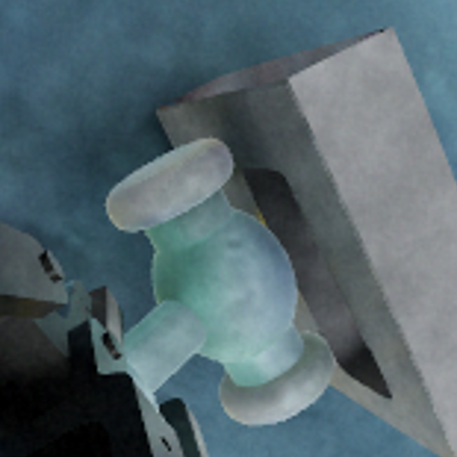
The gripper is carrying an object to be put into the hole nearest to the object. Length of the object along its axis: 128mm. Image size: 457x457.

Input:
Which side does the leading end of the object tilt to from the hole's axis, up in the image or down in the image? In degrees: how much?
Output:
9° up
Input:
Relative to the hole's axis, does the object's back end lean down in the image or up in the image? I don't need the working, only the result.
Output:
Down
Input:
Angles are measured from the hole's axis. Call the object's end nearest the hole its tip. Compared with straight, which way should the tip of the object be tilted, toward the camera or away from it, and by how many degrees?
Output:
Toward the camera, 23°
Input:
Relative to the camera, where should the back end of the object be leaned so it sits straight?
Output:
Away from the camera
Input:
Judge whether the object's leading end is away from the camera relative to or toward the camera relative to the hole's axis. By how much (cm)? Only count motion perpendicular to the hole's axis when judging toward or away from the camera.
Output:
Can't tell exactly from this view: probably between 0.60 cm toward and 0.60 cm away. A closer look or another angle would help.
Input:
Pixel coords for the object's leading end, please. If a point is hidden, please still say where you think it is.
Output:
(266, 249)
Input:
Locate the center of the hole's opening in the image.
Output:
(317, 286)
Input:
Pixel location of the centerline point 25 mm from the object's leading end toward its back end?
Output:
(209, 300)
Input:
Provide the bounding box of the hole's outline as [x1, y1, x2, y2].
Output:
[236, 166, 399, 406]
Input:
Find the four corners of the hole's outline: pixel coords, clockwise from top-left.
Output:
(236, 166), (286, 170), (399, 406), (340, 370)
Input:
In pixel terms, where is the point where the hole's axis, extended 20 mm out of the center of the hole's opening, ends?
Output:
(259, 324)
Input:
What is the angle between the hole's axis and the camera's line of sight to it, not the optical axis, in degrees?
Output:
73
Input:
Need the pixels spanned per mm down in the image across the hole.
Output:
3.5
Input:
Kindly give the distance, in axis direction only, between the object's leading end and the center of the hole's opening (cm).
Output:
0.66
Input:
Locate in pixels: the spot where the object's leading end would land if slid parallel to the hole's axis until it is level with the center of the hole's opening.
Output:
(285, 237)
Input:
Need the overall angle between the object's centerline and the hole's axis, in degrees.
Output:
25
